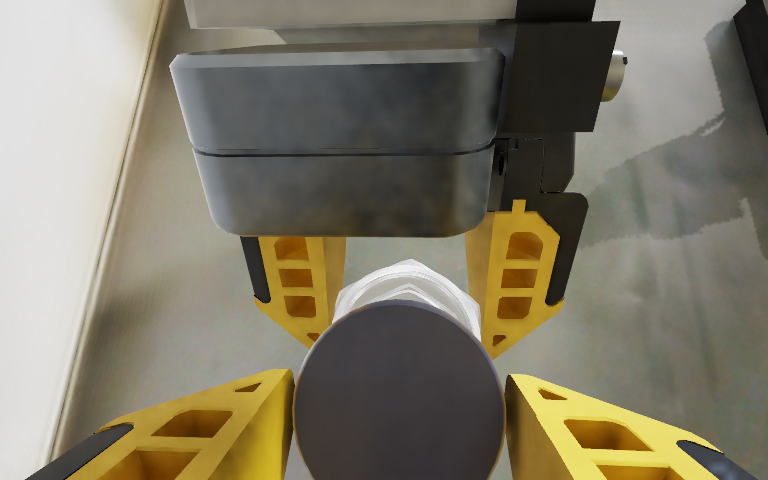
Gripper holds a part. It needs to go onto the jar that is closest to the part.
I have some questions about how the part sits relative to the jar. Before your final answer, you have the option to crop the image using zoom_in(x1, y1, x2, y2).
zoom_in(210, 80, 610, 480)
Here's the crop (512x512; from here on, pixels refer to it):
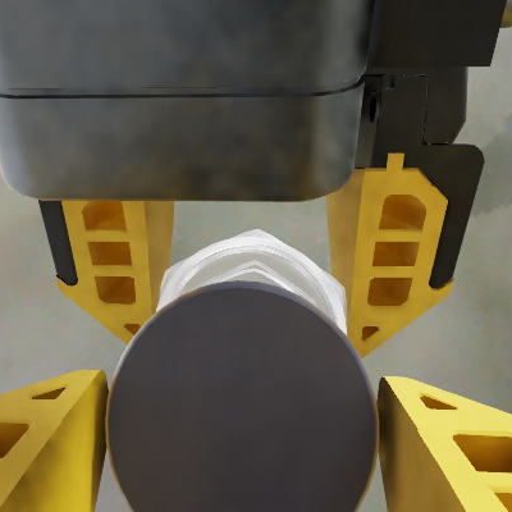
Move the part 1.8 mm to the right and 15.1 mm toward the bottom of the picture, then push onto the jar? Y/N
No. That move goes the wrong way. Tilt the part's tail end 4° toward the top of the picture, pivoting on its bottom. Shift the part 1.8 mm to the right and 15.1 mm toward the top of the picture. Then push it straight on.
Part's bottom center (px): [241, 410]
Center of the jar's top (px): [248, 331]
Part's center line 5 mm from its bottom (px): [240, 416]
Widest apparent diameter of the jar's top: 203 px
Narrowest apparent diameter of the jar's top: 193 px
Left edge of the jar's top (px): [151, 331]
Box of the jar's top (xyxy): [151, 237, 346, 438]
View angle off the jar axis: 1°
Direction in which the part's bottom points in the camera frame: [0.07, 0.20, 0.98]
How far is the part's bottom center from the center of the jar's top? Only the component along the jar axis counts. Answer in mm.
Hard to tell when looking along the axis: about 5 to 17 mm. A look from the side would settle it.
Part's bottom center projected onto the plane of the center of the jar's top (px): [241, 403]
